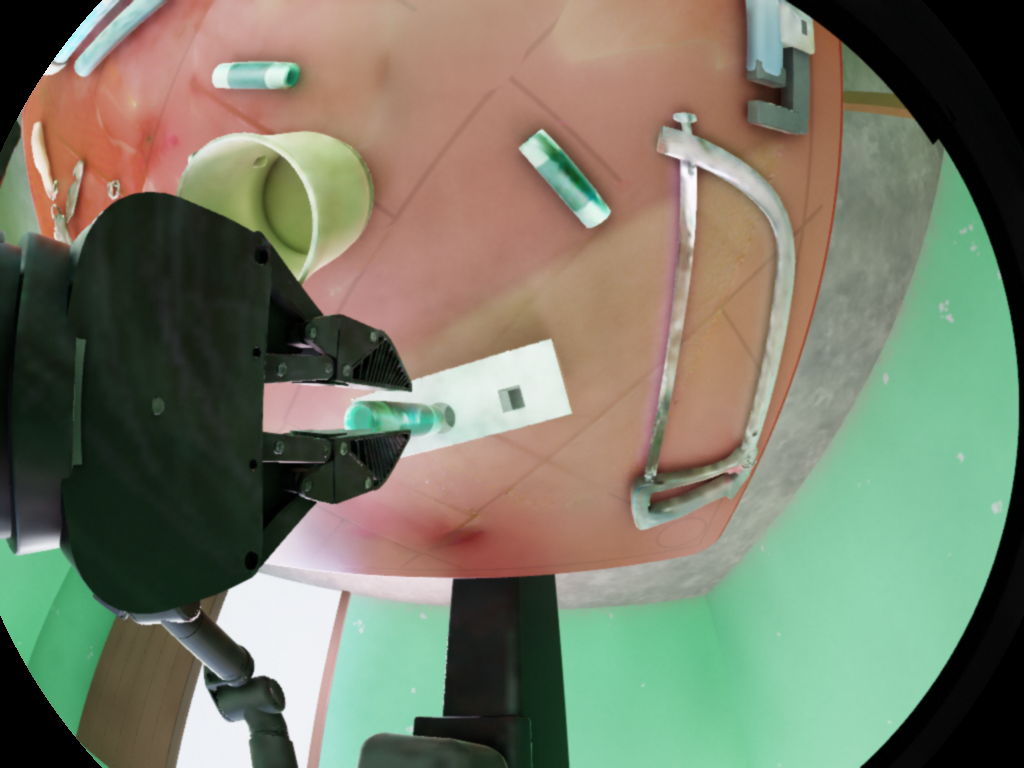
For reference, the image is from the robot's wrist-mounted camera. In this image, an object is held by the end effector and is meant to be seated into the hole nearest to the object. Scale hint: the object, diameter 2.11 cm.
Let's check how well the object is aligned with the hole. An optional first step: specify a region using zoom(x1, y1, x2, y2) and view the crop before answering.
zoom(370, 380, 490, 500)
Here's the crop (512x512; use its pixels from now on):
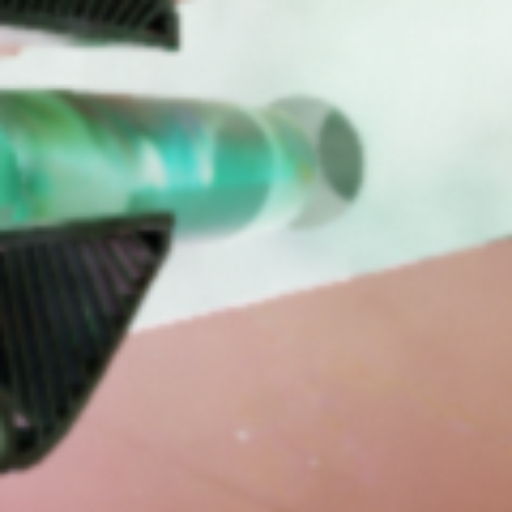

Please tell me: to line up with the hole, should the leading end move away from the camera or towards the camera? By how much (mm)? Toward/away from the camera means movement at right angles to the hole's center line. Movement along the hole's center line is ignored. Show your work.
Leading end at (261, 168), hole at (300, 162)
Gap along the axis ≈ 7.8 mm
Pushed straight in, it lands at (279, 165)
Its miss has a component of 21.9 px away from the camera
Scale that way ≈ 5.7 px/mm
Offset = 21.9 / 5.7 = 3.8 mm
Final answer: towards, 3.8 mm

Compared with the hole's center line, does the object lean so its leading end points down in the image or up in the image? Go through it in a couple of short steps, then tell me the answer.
Leading end at (261, 168)
50 mm back along its center line: (126, 174)
If it were straight, that would be at (124, 192)
The difference has a component of 17.1 px up in the image
At about 7.67 px/mm, that's 17.1 / 7.67 = 2.2 mm
Its tail end leans asin(2.2 / 50) = 3° that way, so its leading end points down in the image
Final answer: down

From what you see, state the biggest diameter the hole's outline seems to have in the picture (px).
135 px

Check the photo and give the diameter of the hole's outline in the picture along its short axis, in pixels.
125 px

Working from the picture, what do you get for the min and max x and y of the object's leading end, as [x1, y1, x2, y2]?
[204, 106, 320, 230]

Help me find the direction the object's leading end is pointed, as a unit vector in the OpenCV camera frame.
[0.16, 0.07, 0.99]

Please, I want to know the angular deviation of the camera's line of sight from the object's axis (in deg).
21 degrees

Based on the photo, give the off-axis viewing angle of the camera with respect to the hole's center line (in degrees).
20 degrees

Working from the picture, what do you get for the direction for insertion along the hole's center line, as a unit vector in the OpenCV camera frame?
[0.16, 0.02, 0.99]

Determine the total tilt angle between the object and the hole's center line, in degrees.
3 degrees
